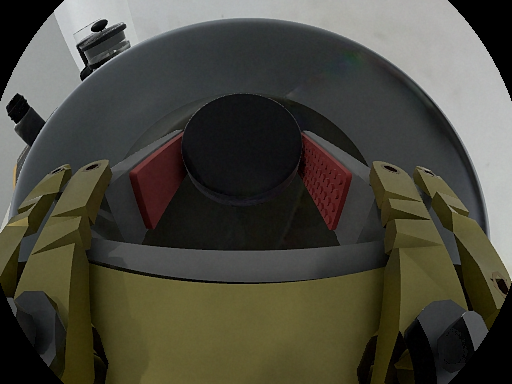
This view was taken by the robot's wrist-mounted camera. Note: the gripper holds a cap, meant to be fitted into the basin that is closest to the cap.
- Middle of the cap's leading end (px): [242, 150]
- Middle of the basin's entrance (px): [239, 160]
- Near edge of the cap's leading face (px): [245, 207]
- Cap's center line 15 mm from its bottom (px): [241, 134]
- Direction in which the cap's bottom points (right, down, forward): [-0.04, 0.29, 0.96]
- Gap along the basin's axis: 14.3 mm
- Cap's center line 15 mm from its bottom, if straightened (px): [241, 130]
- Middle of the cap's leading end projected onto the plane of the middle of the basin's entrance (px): [242, 165]
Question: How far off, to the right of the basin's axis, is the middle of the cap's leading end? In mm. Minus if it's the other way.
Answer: 1.7
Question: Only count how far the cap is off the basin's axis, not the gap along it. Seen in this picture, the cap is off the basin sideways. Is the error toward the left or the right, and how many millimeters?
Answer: Toward the right, 1.7 mm
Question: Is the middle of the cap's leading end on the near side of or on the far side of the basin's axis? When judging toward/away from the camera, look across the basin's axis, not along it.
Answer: Near side
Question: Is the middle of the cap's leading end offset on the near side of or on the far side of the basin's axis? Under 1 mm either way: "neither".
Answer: Near side
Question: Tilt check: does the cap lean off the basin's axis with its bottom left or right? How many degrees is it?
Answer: Right, 1.0°
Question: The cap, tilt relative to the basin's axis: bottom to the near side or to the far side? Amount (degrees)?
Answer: Far side, 8.7°
